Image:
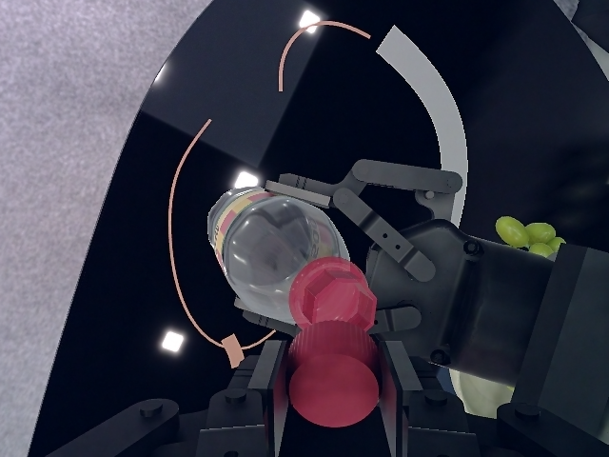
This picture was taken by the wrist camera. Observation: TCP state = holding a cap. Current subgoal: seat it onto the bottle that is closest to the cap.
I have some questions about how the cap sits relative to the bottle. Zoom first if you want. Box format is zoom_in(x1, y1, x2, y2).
zoom_in(190, 220, 420, 450)
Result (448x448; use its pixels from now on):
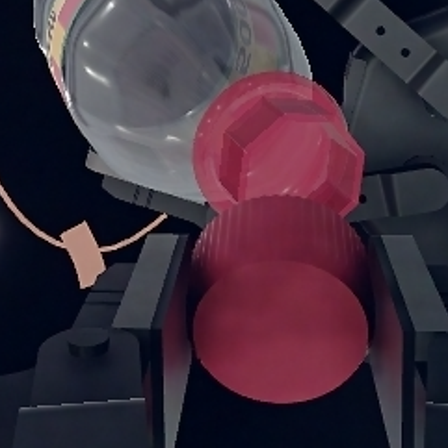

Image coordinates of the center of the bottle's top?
[302, 177]

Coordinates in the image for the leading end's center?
[279, 271]

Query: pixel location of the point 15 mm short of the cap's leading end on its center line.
[279, 329]

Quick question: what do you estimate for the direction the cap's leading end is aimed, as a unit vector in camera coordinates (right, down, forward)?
[0.05, -0.35, 0.94]

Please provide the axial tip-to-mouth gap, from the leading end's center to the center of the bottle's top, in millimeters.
9 mm

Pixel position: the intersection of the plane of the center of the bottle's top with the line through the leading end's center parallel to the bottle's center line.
[263, 252]

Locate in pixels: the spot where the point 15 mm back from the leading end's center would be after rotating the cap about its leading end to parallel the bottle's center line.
[312, 310]

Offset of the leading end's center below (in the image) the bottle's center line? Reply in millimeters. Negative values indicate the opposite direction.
13

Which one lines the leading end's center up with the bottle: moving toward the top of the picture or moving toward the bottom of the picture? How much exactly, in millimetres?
Up, 13 mm

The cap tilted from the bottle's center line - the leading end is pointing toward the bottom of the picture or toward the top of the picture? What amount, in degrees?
Up, 12 degrees

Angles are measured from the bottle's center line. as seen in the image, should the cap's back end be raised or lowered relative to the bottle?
it should be raised.

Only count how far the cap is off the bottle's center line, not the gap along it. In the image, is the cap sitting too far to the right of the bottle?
No
